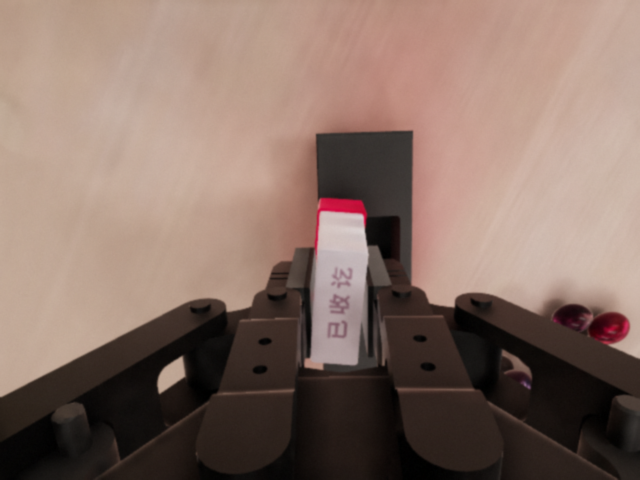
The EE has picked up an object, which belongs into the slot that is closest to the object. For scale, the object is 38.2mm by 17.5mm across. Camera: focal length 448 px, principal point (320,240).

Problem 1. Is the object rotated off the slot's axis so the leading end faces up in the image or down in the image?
Up
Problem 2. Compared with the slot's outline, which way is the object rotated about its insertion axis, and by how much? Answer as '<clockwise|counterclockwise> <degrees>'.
clockwise 6.3
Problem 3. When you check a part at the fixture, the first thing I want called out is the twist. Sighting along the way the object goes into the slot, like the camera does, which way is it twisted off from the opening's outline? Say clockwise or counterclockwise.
clockwise
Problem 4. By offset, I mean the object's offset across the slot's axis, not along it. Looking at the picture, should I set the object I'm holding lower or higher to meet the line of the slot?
lower
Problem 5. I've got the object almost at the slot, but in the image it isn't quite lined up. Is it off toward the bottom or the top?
top
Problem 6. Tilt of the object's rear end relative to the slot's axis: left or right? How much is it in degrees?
0.2° left
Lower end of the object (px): (336,244)
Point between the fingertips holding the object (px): (337,280)
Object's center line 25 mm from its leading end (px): (337,263)
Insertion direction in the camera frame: [0.02, -0.19, 0.98]
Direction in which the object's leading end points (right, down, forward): [0.03, -0.27, 0.96]
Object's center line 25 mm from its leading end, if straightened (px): (337,258)
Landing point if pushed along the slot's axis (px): (336,242)
